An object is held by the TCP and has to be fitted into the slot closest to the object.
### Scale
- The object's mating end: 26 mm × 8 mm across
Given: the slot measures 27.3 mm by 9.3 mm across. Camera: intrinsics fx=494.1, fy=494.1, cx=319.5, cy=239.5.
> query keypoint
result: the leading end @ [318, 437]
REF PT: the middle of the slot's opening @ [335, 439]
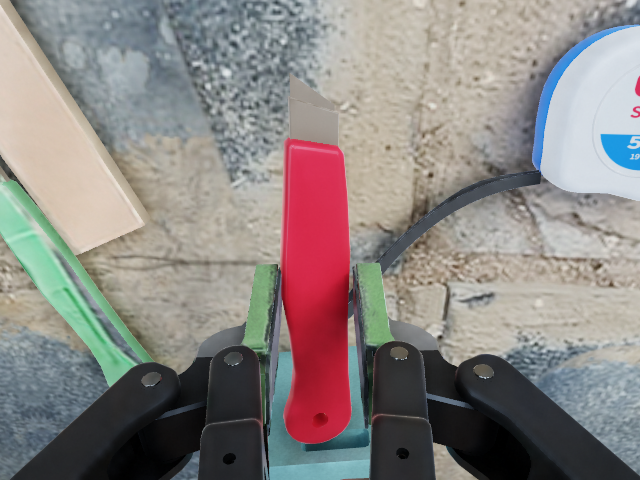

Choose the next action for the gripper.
Tilt the object's tail end 5.0 degrees to the left and 3.9 degrees away from the viewer, pivoting on its leading end. Turn it 13.1 degrees clockwise, as seen from its tail end. Move the object 6.6 mm to the right. Then slide it straight in.
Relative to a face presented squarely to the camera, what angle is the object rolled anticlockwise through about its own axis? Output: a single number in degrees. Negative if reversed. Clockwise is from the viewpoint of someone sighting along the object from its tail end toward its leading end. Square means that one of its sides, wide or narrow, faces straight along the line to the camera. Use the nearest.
11.6
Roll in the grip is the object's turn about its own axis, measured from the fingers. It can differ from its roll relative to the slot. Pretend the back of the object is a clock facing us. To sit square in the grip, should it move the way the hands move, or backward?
It should move the way the hands move, 12.8°.
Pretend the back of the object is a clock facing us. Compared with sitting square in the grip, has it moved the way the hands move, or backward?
It has moved backward, 12.8°.
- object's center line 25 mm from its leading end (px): [316, 391]
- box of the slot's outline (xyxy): [300, 428, 370, 452]
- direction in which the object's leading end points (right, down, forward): [0.02, 0.87, 0.49]
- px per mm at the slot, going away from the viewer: 2.0
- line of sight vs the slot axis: 42.3 degrees
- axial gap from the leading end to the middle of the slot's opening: 2.9 mm
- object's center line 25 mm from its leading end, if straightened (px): [310, 388]
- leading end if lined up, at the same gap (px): [334, 434]
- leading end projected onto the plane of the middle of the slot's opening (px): [318, 442]
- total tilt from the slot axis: 6.3 degrees
